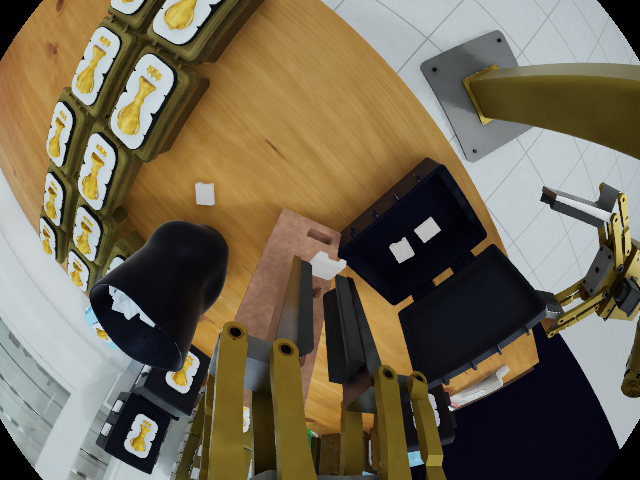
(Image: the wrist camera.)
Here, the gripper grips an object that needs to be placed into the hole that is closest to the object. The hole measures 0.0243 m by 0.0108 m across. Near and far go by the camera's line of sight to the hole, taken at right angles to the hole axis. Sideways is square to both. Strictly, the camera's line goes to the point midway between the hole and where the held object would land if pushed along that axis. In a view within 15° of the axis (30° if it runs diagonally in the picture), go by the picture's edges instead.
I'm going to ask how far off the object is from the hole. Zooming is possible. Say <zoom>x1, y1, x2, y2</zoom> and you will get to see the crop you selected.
<zoom>270, 230, 370, 330</zoom>
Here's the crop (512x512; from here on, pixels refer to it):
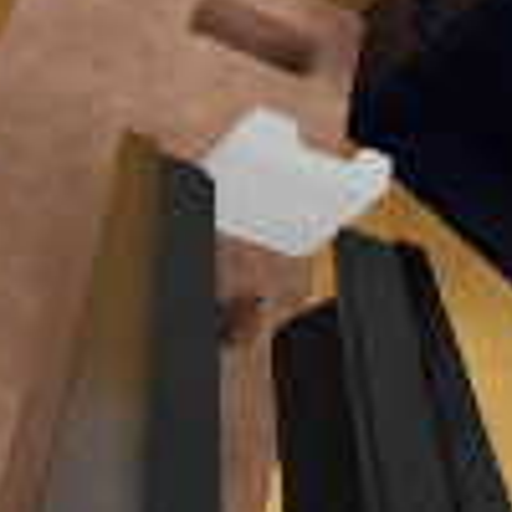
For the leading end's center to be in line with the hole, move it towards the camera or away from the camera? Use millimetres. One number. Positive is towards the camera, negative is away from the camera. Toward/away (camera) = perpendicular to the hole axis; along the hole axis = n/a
0.2
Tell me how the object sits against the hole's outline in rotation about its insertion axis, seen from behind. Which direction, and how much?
Counterclockwise, 4.1 degrees
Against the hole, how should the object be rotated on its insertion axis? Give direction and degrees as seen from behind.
Clockwise 4.1°
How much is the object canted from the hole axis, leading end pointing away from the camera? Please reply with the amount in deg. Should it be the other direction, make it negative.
7.9
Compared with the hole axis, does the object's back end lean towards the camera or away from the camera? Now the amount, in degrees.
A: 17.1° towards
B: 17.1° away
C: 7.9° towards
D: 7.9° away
C
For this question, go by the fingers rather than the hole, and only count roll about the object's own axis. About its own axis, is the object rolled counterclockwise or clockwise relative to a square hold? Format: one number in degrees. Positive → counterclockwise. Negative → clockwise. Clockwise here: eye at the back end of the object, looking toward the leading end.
1.8
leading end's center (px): (246,217)
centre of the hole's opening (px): (183,295)
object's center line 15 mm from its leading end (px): (291,174)
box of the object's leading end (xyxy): [175, 178, 316, 257]
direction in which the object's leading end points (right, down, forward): [-0.37, 0.45, 0.81]
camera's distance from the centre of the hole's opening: 18.8 cm
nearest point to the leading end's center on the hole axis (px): (244,218)
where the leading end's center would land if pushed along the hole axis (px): (185,294)
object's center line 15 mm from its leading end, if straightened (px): (292,158)
